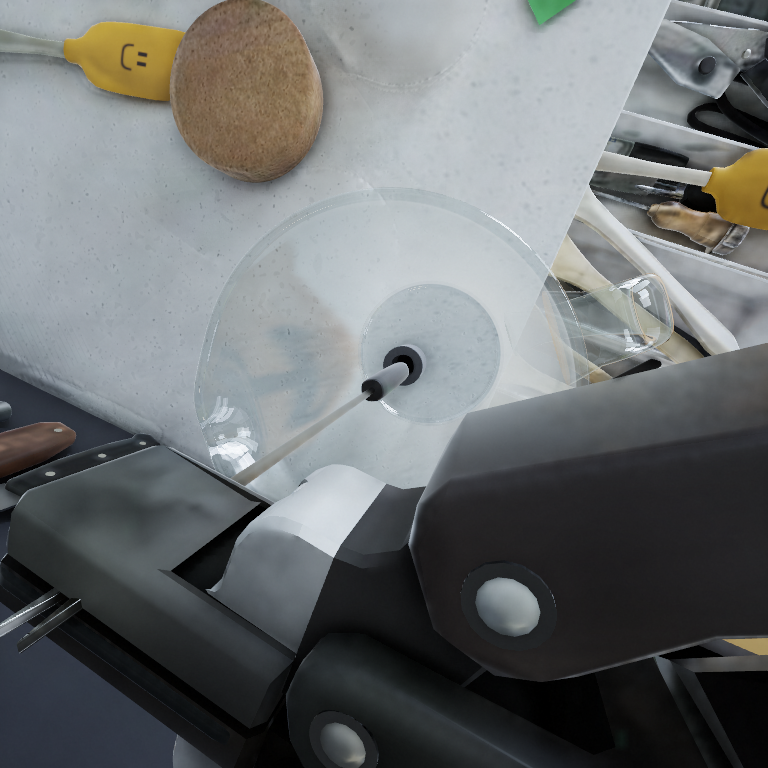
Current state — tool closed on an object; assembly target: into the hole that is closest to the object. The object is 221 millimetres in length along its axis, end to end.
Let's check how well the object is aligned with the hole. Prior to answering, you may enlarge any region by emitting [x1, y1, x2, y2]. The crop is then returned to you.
[360, 320, 460, 420]
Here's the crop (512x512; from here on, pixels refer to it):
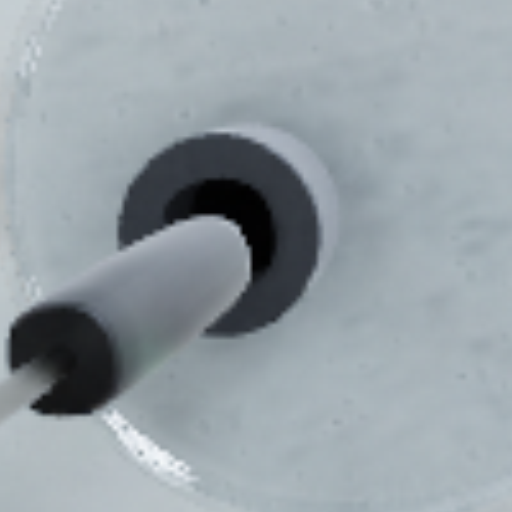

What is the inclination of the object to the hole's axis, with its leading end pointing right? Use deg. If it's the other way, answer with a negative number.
+1

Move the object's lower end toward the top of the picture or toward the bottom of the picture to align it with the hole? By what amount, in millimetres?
up, 0.6 mm

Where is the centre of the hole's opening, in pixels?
(217, 236)

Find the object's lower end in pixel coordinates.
(207, 261)

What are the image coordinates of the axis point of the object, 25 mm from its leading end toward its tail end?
(170, 286)

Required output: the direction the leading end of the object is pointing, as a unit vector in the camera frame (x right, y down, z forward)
[0.21, -0.15, 0.97]

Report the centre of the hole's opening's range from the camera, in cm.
27.6 cm

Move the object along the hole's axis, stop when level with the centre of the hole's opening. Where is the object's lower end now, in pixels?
(237, 240)
